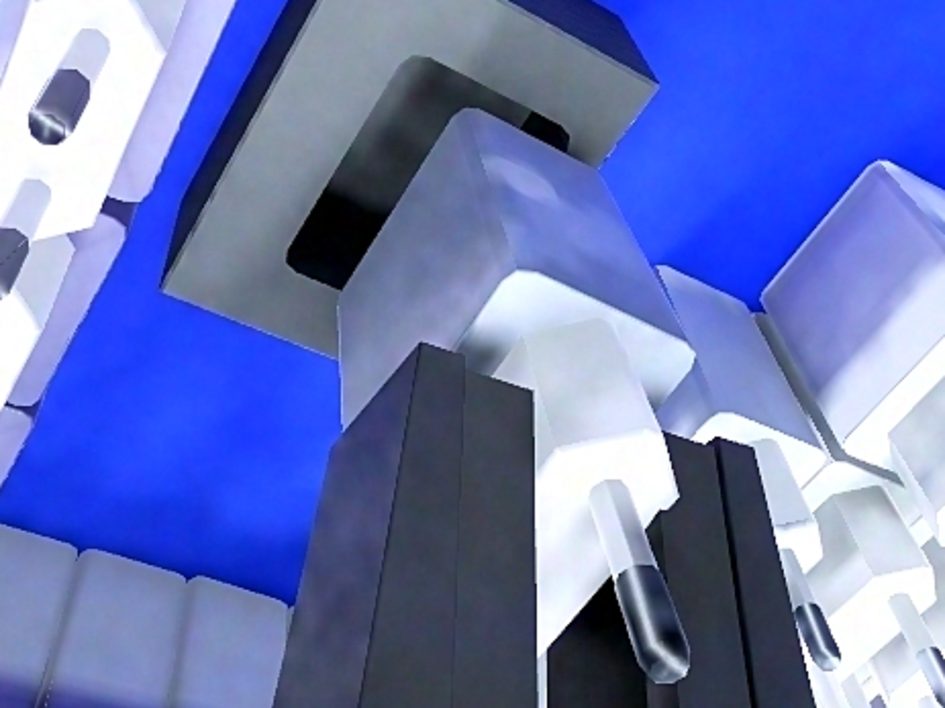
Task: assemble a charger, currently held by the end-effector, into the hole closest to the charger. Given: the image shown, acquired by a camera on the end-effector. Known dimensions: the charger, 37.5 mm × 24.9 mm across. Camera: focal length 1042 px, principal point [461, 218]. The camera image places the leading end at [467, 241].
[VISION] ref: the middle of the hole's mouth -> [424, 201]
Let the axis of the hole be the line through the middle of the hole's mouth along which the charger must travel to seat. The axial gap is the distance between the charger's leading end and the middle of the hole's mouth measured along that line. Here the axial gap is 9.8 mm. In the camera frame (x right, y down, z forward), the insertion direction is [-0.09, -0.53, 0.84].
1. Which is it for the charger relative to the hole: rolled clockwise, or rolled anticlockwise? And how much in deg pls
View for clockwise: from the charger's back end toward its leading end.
Clockwise, 0.7 degrees
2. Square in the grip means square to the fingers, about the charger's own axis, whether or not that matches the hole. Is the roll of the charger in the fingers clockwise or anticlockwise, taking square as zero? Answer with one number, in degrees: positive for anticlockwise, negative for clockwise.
-5.4
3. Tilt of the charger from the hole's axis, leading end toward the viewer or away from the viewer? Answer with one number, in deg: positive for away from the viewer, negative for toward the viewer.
2.9
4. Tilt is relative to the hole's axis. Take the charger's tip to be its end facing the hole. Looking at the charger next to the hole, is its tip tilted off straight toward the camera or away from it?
Its tip is tilted off away from the camera.
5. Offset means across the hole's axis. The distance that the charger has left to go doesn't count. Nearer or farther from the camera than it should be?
farther
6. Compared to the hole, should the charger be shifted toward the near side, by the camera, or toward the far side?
Toward the near side, 2.0 mm.
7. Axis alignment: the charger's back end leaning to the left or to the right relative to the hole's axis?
Right
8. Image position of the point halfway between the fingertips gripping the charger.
[539, 473]
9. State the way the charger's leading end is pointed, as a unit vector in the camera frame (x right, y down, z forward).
[-0.12, -0.48, 0.87]
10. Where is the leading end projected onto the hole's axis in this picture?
[429, 236]
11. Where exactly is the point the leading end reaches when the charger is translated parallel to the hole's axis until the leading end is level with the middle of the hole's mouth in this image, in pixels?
[461, 206]
